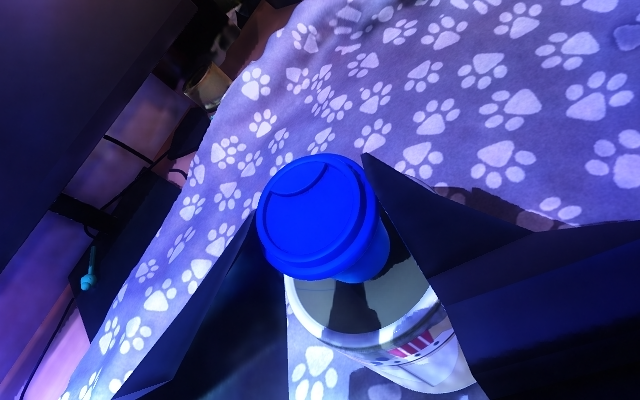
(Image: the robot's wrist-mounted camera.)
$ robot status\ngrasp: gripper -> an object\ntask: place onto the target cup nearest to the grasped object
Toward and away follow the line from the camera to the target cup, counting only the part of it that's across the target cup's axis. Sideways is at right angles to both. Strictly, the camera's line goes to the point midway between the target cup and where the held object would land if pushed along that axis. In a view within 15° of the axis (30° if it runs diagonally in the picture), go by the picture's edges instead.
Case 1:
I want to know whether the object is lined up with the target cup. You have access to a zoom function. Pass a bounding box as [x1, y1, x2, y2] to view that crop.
[260, 60, 600, 400]
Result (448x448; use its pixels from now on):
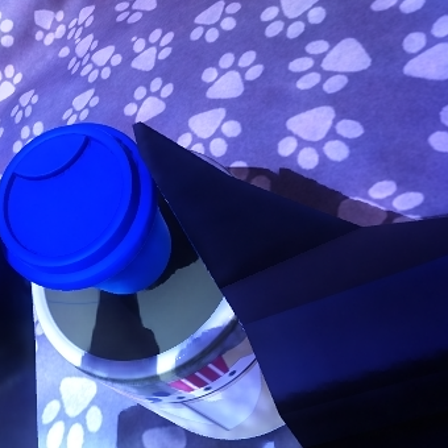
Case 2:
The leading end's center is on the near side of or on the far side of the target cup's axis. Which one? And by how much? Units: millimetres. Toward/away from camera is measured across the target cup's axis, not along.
near side, 5 mm
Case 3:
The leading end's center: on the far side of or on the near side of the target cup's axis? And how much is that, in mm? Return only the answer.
near side, 5 mm
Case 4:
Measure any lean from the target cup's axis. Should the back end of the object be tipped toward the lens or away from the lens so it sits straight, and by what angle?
Away from the lens, 14°
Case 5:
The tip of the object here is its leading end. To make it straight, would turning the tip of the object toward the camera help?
Yes
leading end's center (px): (126, 248)
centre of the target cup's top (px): (129, 249)
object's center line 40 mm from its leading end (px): (68, 199)
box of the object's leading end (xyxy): [83, 204, 172, 295]
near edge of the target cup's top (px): (227, 325)
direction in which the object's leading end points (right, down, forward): [0.40, 0.38, 0.83]
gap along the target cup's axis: 8 mm
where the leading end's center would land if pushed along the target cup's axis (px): (139, 257)
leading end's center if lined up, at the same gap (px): (116, 240)
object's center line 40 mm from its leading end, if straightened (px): (41, 182)
